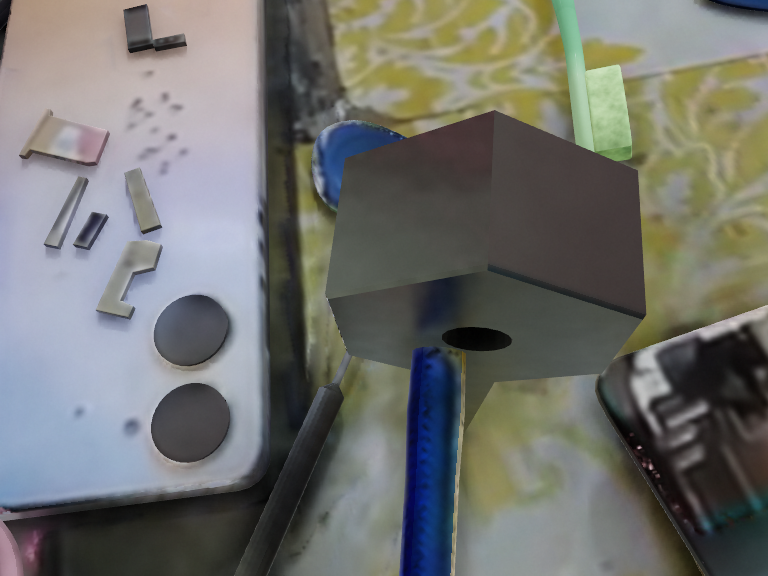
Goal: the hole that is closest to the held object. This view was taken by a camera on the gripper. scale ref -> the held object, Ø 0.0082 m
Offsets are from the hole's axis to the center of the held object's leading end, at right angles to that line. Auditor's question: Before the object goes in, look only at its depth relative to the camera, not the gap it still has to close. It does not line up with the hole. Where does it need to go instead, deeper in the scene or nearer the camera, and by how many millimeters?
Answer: Nearer the camera, 3.4 mm
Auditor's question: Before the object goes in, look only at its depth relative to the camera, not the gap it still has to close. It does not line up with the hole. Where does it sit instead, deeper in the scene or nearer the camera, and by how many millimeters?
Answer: Deeper in the scene, 3.4 mm
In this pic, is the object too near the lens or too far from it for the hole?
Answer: Too far
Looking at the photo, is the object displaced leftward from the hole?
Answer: Yes
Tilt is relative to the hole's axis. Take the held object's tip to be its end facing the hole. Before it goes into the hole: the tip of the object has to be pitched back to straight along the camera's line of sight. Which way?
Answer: Away from the lens
